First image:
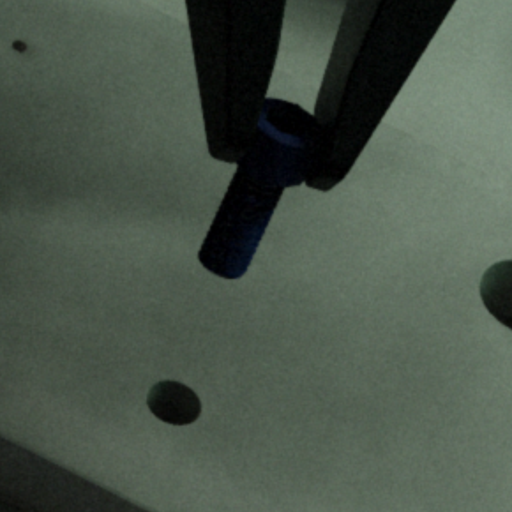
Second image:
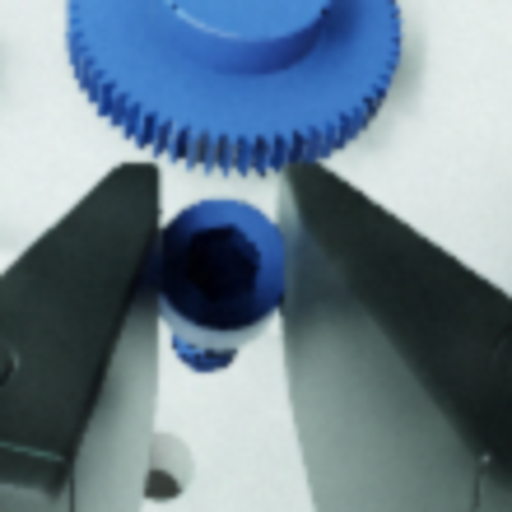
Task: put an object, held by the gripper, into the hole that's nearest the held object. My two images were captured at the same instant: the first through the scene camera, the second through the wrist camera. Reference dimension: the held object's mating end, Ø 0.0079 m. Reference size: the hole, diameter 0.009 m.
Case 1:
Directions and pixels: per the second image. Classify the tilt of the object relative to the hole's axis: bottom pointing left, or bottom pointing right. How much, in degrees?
1° right
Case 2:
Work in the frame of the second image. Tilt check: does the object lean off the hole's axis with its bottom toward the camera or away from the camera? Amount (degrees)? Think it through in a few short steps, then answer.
Bottom at x=206, y=336
20 mm back along its center line: x=217, y=286
If it were straight, that would be at x=228, y=244
The difference has a component of 40.2 px toward the camera
At about 9.21 px/mm, that's 40.2 / 9.21 = 4.4 mm
Its upper end leans asin(4.4 / 20) = 13° that way, so its bottom points away from the camera
Final answer: 13° away
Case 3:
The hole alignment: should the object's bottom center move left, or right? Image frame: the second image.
Left
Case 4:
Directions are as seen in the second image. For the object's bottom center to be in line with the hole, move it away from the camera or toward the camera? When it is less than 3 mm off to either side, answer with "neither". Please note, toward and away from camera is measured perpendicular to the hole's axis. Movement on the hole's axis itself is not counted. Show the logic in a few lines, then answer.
The second image: bottom at x=206, y=336, hole at x=160, y=464
The first image: bottom at x=221, y=264, hole at x=173, y=402
Let g be the gap along the axis, d the offset away from the second image's camera, and s the offset to the right in the second image
s ≈ 1.8 mm
In the second image it looks 13.9 mm out along the axis: 0.35 g + 0.94 d - 0.02 s = 13.9
In the first image it looks 22.4 mm out along the axis: 0.68 g - 0.73 d = 22.4
Solving: g = 34.9 mm, d = 1.8 mm
Final answer: neither
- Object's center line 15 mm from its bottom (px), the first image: x=256, y=188
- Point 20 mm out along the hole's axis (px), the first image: x=208, y=322
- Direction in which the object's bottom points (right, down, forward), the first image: [-0.34, 0.76, 0.56]
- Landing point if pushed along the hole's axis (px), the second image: x=177, y=453
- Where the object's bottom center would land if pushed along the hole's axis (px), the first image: x=159, y=405
